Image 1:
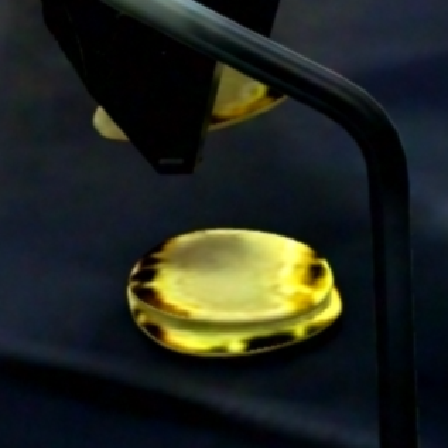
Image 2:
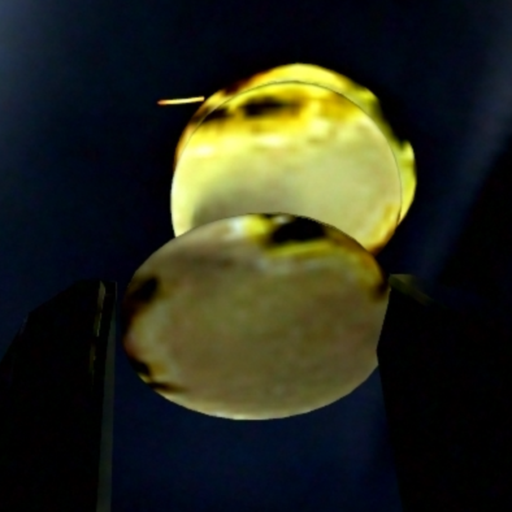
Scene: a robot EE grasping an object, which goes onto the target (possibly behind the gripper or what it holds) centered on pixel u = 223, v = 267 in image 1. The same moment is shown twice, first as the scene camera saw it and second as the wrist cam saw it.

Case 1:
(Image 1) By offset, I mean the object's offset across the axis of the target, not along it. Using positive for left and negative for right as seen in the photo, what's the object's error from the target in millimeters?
+4.1 mm
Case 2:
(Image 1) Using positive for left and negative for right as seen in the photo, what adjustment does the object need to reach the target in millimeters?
-4.1 mm
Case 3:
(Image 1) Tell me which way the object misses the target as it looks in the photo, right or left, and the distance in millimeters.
Left, 4.1 millimeters
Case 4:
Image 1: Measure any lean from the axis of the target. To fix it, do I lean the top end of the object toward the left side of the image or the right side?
Right side
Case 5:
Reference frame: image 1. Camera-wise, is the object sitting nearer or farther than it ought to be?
farther
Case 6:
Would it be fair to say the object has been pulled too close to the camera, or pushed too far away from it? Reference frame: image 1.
pushed
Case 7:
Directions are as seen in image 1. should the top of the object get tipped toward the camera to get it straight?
yes
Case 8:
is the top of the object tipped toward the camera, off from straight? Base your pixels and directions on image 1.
no
